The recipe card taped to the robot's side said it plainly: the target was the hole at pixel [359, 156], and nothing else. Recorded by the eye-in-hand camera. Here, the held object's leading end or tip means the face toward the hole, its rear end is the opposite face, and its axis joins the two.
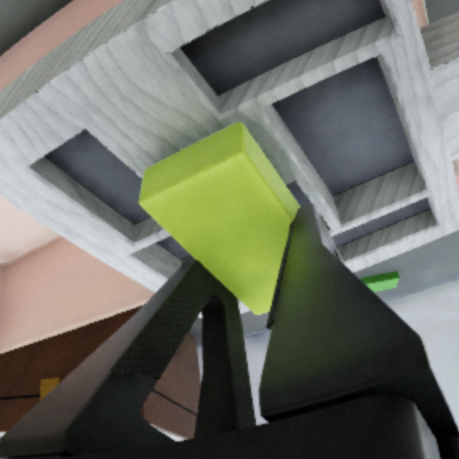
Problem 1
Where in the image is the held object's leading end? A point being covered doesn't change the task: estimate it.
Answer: (248, 215)

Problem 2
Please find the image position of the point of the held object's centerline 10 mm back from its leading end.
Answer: (250, 243)

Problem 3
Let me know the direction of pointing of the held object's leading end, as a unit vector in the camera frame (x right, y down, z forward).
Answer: [-0.09, -0.70, 0.71]

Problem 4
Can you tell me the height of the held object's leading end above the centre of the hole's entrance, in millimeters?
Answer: 7

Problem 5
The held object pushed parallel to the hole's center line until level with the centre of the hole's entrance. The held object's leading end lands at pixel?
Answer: (244, 195)

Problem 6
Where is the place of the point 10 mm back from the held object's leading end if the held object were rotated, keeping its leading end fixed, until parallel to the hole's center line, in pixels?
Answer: (253, 246)

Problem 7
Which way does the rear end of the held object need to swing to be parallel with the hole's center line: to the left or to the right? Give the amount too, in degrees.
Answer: 2 degrees right

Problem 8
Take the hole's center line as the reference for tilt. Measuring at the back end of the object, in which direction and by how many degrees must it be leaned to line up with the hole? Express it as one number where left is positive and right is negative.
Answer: -2°

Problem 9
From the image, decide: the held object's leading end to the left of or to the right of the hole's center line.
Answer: left

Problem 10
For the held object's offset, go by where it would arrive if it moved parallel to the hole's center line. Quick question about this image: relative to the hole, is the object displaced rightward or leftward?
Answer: It's displaced leftward.

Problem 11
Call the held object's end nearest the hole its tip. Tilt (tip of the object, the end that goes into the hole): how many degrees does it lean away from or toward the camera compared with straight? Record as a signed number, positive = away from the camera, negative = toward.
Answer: 9°

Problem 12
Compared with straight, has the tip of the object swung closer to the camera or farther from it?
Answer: farther

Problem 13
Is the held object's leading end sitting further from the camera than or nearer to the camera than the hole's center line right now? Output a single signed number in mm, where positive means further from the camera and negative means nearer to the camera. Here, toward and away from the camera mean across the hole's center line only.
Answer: 3

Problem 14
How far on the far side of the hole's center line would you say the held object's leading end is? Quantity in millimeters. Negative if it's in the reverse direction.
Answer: 3
